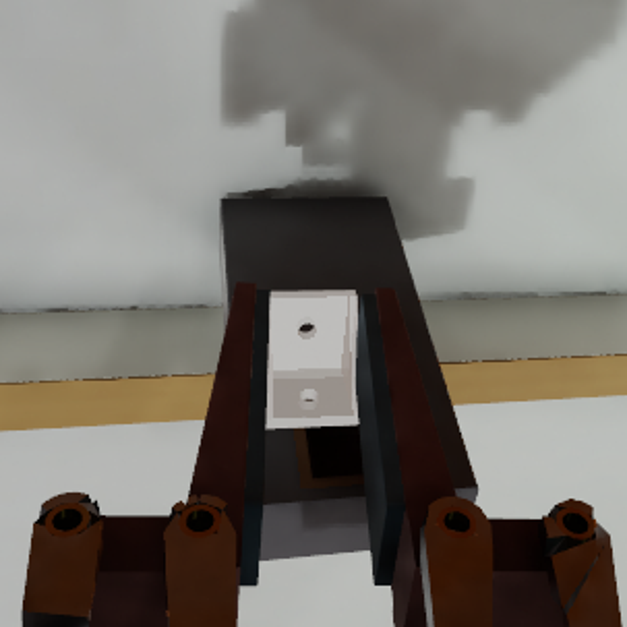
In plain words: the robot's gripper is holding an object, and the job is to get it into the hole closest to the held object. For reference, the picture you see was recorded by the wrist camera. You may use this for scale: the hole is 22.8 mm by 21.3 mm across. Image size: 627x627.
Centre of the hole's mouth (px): (356, 435)
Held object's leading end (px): (306, 398)
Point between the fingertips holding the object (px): (313, 331)
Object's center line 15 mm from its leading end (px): (312, 342)
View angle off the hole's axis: 40°
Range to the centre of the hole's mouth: 21.4 cm
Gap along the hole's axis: 7.7 mm
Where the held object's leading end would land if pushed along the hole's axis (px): (304, 420)
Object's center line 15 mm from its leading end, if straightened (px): (312, 350)
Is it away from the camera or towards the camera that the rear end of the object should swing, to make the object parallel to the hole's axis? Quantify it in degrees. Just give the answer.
11° towards
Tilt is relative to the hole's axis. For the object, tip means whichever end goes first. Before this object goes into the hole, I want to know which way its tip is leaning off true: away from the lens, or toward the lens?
Toward the lens
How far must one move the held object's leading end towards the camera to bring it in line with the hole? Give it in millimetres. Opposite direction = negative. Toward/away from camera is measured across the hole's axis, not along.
2.0
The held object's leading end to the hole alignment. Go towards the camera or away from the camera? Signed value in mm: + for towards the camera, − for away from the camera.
2.0
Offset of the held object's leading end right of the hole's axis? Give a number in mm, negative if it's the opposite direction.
-12.2
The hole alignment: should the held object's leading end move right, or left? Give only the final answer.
Right
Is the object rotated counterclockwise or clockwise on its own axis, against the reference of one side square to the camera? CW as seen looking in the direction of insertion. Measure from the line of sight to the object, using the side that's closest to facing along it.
Counterclockwise
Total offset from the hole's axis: 12.4 mm
